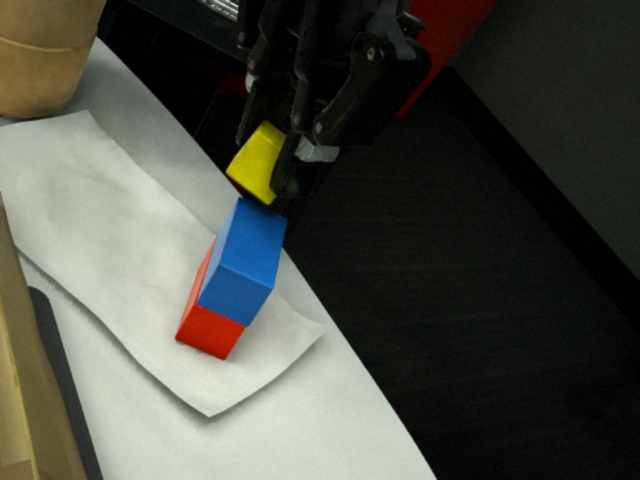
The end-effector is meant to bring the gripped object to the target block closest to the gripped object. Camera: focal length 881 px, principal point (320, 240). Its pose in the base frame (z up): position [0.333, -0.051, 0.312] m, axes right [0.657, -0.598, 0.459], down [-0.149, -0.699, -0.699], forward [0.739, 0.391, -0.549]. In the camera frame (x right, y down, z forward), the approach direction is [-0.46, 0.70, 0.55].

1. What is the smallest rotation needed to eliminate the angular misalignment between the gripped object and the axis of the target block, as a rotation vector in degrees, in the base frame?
[1, -17, 0]
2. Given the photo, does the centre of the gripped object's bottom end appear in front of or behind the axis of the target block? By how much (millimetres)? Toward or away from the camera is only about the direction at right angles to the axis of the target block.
behind, 30.4 mm
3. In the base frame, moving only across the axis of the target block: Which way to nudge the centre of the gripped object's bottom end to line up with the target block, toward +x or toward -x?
-x
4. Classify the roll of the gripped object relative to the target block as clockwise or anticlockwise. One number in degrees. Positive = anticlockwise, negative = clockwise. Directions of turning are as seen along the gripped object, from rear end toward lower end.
-8
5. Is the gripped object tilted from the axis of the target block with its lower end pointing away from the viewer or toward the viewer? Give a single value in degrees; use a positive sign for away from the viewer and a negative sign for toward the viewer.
-15
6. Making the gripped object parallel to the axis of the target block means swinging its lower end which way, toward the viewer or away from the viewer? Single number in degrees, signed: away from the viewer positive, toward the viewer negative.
+15
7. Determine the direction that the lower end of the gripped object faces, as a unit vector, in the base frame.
[-0.29, -0.02, -0.96]
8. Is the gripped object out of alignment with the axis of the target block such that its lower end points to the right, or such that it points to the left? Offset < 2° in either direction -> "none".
left
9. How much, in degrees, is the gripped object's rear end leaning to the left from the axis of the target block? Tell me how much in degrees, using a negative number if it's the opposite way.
-9
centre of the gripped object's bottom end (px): (250, 182)
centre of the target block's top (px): (255, 239)
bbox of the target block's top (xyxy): [218, 194, 288, 289]
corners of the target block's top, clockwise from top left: (239, 194), (288, 218), (274, 289), (218, 263)
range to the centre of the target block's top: 43.3 cm
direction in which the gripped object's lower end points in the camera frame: [-0.62, 0.72, 0.30]
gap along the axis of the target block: 7.7 mm
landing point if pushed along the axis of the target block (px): (244, 193)
